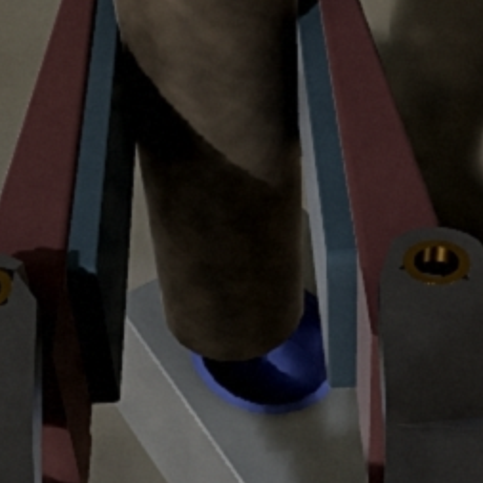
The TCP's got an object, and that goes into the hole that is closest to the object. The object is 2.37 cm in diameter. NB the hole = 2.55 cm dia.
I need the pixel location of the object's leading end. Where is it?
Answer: (234, 308)
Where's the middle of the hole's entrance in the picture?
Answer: (267, 343)
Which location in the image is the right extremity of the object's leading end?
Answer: (301, 319)
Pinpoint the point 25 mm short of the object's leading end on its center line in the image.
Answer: (225, 214)
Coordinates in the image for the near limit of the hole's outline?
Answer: (252, 403)
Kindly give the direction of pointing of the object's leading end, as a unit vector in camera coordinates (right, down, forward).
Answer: [0.03, 0.62, 0.79]
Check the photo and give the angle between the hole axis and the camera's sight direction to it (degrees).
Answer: 32 degrees
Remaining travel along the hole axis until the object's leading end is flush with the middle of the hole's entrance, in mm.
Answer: 17.9 mm
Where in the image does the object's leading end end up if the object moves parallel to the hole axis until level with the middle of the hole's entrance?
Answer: (222, 360)
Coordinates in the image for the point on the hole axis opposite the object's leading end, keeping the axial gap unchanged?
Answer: (282, 290)
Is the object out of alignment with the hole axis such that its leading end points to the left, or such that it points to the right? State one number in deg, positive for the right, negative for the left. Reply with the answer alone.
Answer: 10
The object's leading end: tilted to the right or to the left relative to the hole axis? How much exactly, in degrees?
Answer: Right, 10 degrees
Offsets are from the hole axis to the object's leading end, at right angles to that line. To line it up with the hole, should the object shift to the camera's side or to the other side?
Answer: the other side
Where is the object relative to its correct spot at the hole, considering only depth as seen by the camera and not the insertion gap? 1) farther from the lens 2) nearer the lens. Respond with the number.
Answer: 2
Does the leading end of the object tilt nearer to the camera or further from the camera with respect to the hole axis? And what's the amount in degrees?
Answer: Nearer, 1 degree
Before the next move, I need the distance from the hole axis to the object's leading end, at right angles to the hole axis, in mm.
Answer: 9.4 mm
